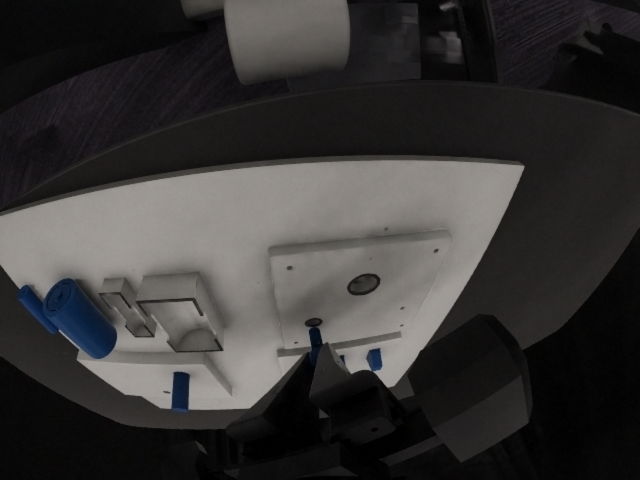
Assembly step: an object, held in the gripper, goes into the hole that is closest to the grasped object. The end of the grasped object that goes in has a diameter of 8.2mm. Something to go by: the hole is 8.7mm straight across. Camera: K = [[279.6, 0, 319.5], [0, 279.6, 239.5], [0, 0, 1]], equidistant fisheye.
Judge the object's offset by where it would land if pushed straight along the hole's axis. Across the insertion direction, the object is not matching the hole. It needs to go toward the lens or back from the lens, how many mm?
Toward the lens, 5.3 mm.
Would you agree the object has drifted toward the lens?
No
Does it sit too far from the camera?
Yes.
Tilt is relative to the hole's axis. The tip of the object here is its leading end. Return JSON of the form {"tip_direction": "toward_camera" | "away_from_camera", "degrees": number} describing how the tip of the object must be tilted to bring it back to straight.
{"tip_direction": "toward_camera", "degrees": 12}
